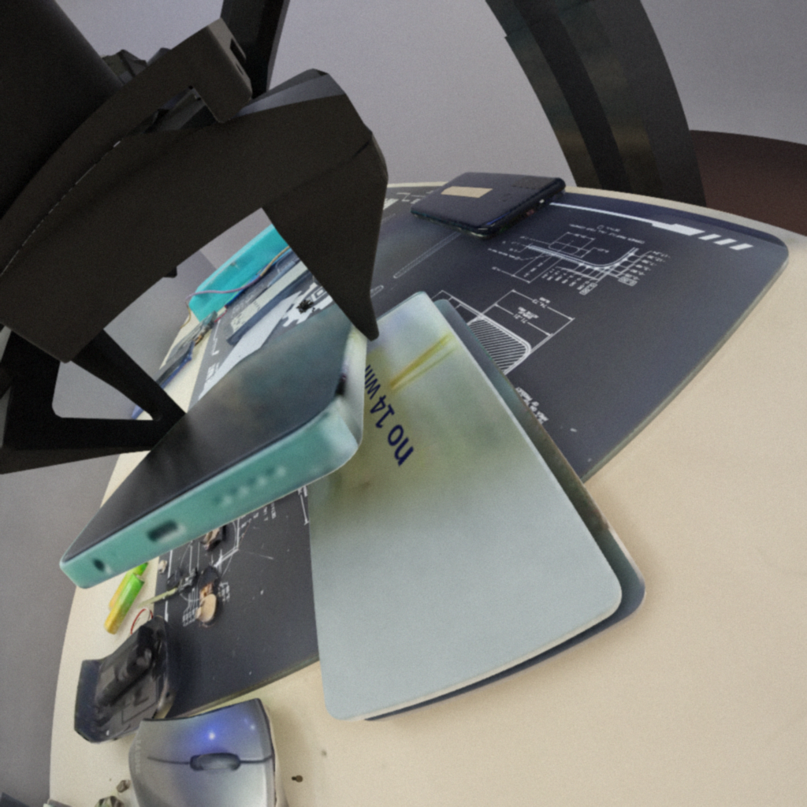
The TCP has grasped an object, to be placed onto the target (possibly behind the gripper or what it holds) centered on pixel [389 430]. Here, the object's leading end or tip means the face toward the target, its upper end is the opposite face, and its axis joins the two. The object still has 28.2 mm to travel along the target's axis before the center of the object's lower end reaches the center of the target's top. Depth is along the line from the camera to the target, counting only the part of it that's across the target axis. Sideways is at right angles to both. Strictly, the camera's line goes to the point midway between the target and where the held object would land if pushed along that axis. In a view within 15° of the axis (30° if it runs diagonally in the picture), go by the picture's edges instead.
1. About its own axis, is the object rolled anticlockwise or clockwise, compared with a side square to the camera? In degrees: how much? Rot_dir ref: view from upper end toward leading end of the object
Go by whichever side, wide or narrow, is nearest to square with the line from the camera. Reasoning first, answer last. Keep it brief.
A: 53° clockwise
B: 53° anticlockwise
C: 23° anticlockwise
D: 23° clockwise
Across its leading end, its midline runs from (191, 437) to (370, 336)
Square to the camera, that would run from (181, 454) to (363, 331)
So it's rolled about 23° clockwise
So: D
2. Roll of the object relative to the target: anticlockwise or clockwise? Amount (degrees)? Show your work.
Across its leading end, its midline runs from (191, 437) to (370, 336)
Matched to the target, that would run from (191, 438) to (370, 336)
So it's rolled about 0°
So: 0°
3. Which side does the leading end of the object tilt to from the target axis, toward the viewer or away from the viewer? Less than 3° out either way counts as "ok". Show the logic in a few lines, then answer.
Leading end at (271, 390)
10 mm back along its center line: (255, 367)
If it were straight, that would be at (252, 372)
The difference has a component of 1.6 px away from the viewer
At about 0.86 px/mm, that's 1.6 / 0.86 = 1.9 mm
Its upper end leans asin(1.9 / 10) = 11° that way, so its leading end points toward the viewer
So: Toward
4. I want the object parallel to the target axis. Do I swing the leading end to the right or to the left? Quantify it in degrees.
11° right
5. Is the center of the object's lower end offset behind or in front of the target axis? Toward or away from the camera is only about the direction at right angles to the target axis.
Behind
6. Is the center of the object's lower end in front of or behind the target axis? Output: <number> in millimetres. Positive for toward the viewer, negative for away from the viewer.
-28.0
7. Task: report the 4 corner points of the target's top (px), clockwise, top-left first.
(304, 367), (422, 287), (631, 599), (323, 723)
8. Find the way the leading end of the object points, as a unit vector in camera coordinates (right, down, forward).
[0.45, 0.81, 0.37]
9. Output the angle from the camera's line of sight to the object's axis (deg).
80
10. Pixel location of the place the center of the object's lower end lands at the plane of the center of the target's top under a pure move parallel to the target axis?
(320, 438)
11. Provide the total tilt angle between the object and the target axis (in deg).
16
